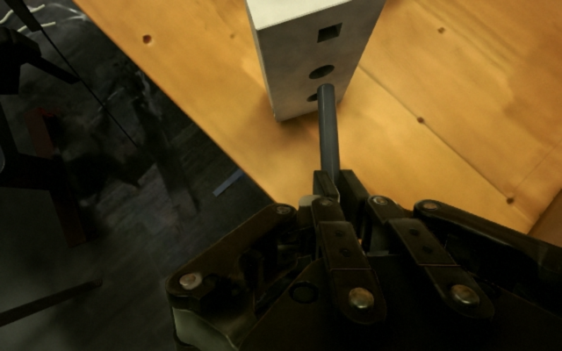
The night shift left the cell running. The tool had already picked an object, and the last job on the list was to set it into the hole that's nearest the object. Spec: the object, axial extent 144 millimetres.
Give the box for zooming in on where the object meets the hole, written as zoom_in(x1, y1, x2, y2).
zoom_in(260, 20, 390, 150)
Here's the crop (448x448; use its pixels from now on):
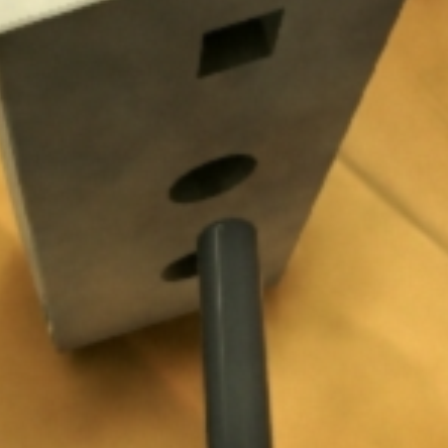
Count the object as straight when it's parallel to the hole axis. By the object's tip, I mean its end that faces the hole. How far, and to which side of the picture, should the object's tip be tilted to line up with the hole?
13.1° to the left
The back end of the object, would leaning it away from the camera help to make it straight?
Yes
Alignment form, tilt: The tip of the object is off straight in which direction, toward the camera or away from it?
The tip is off straight by 12.0° away from the camera.
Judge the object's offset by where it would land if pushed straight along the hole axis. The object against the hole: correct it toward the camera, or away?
away
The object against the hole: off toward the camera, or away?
toward the camera
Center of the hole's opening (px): (212, 179)
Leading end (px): (227, 229)
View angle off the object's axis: 59.8 degrees
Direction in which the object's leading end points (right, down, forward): [-0.02, -0.97, 0.25]
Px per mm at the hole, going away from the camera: 2.1
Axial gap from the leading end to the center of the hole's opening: 11.3 mm
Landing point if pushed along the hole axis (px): (208, 173)
